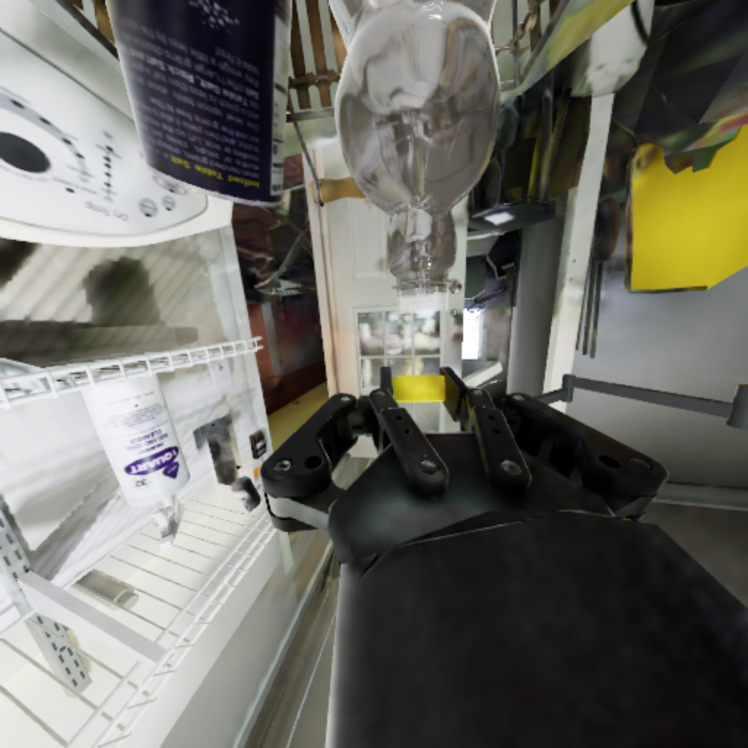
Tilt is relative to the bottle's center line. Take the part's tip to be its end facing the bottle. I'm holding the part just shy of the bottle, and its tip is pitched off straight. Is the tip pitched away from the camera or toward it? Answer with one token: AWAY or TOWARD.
AWAY
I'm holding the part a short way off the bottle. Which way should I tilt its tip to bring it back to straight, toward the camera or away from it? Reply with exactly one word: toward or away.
toward
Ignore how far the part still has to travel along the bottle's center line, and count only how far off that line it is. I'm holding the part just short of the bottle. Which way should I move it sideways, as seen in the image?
Right.
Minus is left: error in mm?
-3.2 mm
